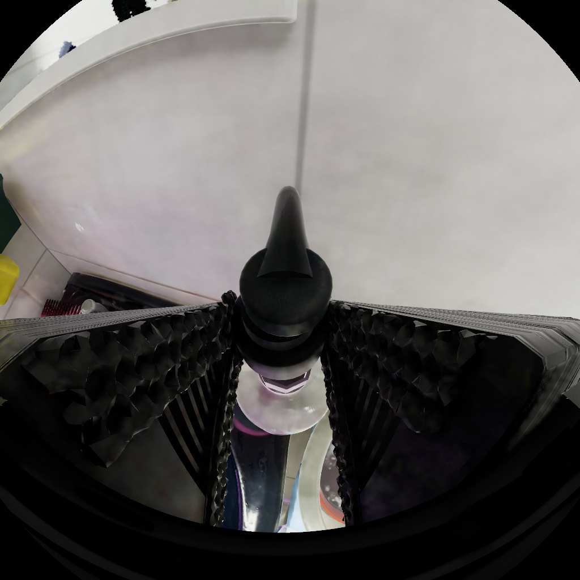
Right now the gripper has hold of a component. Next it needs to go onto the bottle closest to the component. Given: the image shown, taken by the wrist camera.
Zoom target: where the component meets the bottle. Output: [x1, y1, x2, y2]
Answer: [170, 240, 360, 430]
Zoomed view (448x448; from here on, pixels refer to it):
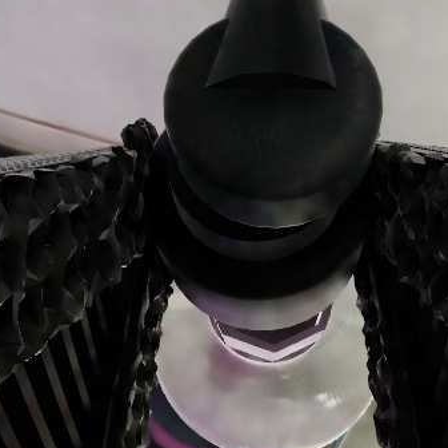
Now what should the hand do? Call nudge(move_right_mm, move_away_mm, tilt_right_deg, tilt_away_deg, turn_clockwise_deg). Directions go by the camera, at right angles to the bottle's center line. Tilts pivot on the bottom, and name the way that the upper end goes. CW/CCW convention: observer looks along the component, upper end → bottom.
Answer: nudge(1.9, -3.2, 1, 0, 0)
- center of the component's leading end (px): [261, 229]
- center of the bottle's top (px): [270, 283]
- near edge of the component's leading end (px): [256, 330]
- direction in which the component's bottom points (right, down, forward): [-0.02, 0.51, 0.86]
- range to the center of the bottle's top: 10.6 cm
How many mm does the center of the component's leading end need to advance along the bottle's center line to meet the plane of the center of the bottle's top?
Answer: Unclear when looking along the axis: probably 17 to 29 mm. A side view would settle it.
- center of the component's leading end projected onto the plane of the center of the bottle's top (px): [260, 266]
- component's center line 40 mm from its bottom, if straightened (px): [263, 78]
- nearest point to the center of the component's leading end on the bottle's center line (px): [273, 250]
